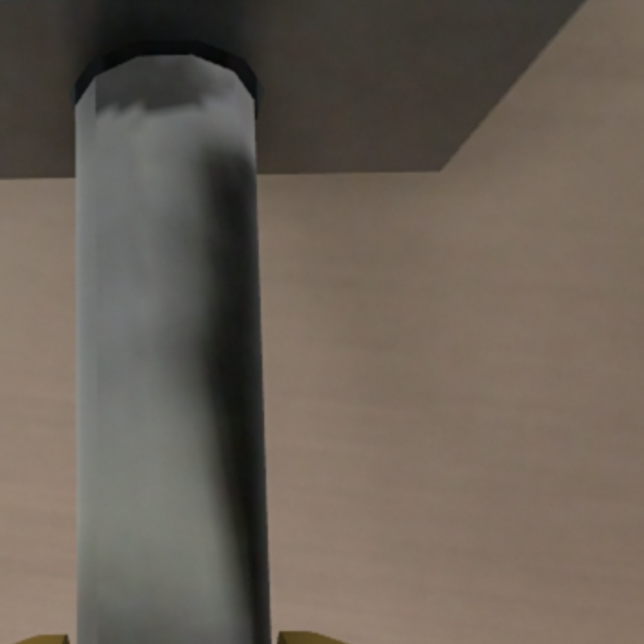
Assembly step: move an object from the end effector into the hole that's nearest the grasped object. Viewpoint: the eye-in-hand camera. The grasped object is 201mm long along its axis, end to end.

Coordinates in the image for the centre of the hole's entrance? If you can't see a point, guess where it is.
(166, 106)
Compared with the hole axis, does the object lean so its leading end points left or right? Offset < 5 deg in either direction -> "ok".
ok
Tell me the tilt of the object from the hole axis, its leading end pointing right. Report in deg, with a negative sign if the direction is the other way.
0
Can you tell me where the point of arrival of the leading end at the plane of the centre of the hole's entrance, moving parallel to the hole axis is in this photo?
(164, 112)
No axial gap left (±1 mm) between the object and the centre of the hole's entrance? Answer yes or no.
Yes
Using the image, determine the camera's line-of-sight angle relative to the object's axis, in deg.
56
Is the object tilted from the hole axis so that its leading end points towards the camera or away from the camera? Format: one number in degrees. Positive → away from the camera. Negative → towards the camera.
+3
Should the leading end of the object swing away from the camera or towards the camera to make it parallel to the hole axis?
Towards
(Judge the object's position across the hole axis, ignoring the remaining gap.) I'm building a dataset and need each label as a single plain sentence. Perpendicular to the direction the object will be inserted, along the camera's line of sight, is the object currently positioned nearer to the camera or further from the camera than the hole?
It is positioned further from the camera.
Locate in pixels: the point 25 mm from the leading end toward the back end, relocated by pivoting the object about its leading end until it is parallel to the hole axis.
(165, 277)
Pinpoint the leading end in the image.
(164, 116)
